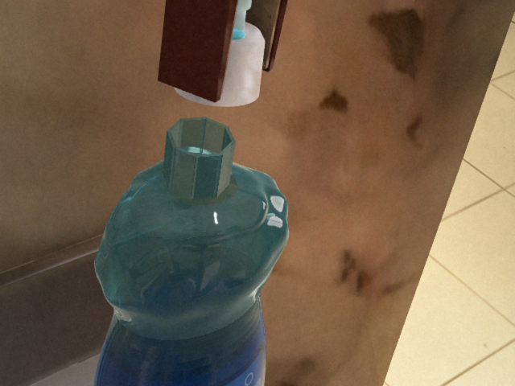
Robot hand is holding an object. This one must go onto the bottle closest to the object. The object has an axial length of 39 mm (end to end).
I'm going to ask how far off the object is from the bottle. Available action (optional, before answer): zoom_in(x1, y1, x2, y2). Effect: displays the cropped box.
zoom_in(110, 40, 290, 220)
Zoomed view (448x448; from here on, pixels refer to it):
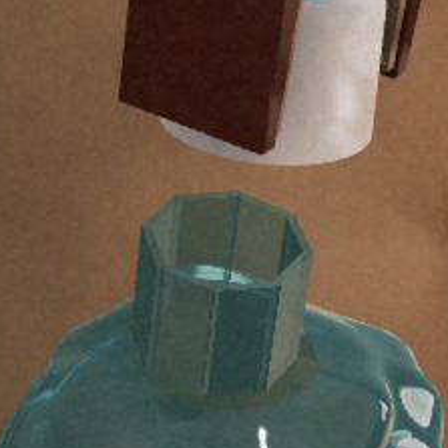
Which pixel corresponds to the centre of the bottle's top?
[227, 239]
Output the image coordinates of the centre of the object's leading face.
[265, 122]
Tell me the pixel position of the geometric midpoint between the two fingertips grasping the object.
[267, 79]
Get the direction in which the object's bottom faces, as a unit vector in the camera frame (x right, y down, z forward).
[-0.11, 0.88, 0.46]
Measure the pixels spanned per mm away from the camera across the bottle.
4.0
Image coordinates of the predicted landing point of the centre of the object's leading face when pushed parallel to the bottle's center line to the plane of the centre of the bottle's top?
[253, 219]
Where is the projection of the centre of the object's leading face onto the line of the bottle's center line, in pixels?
[239, 142]
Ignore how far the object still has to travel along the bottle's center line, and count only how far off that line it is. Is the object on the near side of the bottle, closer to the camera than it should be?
No
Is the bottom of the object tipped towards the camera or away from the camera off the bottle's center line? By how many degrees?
12° towards
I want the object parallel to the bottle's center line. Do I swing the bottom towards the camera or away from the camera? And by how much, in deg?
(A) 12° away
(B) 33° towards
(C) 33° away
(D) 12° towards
A
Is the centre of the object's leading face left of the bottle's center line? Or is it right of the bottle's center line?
Right
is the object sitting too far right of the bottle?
yes
